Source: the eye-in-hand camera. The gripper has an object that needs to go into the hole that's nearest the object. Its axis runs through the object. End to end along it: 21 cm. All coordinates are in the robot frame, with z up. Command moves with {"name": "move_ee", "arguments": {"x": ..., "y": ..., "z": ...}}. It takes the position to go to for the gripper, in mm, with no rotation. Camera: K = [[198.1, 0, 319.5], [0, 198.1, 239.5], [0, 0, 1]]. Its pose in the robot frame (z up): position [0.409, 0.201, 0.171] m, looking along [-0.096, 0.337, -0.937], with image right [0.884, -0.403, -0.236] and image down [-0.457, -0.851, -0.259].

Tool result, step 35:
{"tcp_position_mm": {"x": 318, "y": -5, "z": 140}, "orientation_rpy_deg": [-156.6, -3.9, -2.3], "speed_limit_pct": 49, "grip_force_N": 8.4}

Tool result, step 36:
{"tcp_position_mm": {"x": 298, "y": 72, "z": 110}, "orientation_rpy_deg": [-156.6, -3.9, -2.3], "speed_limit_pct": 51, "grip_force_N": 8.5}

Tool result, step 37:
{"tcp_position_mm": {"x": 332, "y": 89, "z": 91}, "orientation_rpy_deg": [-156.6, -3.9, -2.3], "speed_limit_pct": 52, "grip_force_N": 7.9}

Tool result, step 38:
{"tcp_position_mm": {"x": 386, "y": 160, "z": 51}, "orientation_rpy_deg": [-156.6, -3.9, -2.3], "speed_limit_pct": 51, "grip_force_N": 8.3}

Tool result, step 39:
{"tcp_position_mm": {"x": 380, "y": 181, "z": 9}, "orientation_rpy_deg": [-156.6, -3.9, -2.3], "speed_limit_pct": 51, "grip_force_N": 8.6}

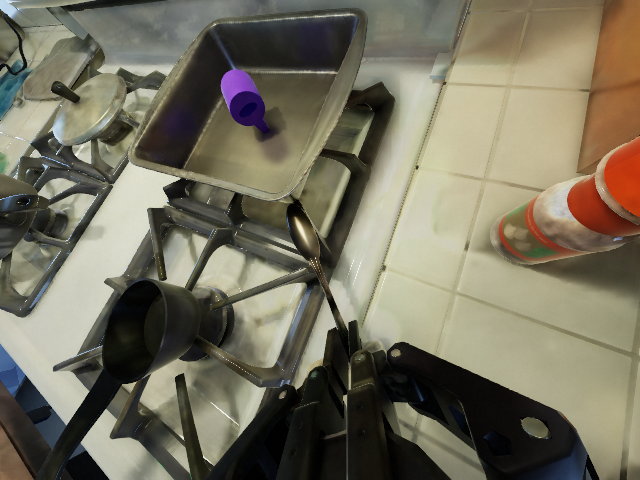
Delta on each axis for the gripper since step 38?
{"x": -6, "y": 21, "z": -42}
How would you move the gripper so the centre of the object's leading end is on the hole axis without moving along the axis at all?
{"name": "move_ee", "arguments": {"x": 382, "y": 181, "z": 20}}
